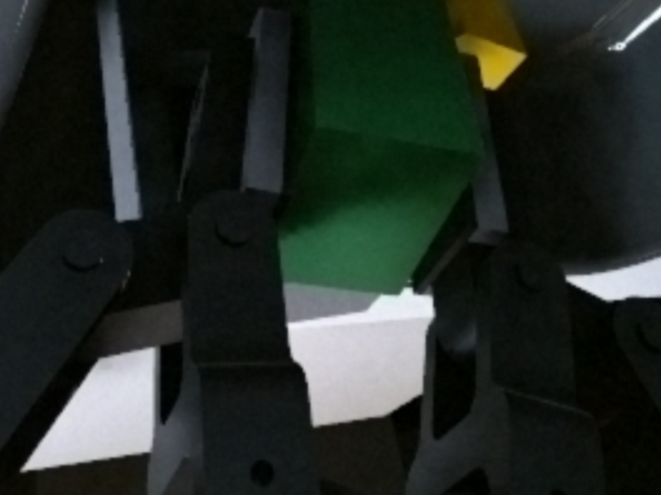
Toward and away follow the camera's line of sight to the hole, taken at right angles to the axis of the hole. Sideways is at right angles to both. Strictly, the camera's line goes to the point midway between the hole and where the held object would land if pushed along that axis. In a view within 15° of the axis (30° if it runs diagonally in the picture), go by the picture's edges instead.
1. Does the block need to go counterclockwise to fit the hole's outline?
Yes
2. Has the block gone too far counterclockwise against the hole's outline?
No
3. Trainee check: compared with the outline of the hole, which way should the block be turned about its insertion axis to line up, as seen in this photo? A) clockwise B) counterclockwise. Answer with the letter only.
B
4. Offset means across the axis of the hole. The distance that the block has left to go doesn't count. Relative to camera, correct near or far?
Far
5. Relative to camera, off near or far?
Near
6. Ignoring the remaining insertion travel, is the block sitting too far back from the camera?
No.
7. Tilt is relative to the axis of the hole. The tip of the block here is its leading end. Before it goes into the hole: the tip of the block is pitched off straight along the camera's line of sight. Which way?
Toward the lens
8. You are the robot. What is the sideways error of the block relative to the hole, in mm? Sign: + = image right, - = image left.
+18 mm
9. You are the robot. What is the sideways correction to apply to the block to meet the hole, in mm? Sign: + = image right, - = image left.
-18 mm
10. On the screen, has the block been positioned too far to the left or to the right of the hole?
It has been positioned too far to the right.
